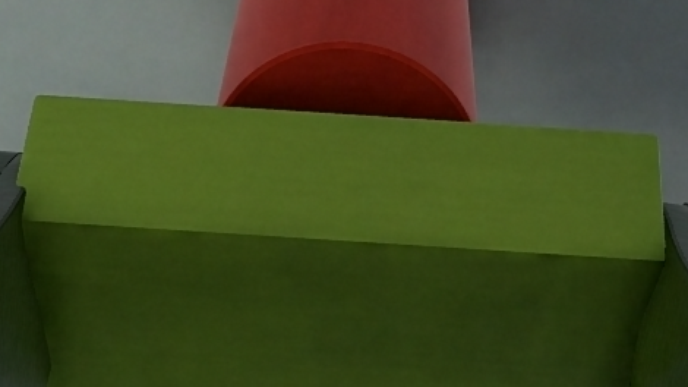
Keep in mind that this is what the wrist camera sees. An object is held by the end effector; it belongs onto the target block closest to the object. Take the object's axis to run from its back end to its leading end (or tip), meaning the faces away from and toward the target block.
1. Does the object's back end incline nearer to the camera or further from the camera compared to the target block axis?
Further
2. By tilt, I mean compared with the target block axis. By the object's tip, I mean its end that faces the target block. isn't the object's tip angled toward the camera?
yes
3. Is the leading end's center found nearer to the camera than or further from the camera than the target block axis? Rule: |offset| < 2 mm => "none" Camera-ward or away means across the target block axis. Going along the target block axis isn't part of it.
none
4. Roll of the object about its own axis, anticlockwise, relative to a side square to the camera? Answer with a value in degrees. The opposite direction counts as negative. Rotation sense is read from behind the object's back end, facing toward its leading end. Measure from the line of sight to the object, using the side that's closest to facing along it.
1
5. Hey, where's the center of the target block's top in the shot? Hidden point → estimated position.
x=343, y=171
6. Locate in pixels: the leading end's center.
x=342, y=212
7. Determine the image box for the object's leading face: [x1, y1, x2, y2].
[34, 92, 659, 316]
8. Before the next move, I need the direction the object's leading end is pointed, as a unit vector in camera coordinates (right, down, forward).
[0.05, -0.81, 0.59]
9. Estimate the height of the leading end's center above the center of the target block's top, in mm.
7.3 mm
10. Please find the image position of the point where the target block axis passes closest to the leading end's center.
x=340, y=209
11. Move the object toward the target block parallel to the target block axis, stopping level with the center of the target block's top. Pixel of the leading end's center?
x=345, y=173
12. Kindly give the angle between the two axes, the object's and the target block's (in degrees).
23 degrees
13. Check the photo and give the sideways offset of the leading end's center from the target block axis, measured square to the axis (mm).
0.3 mm
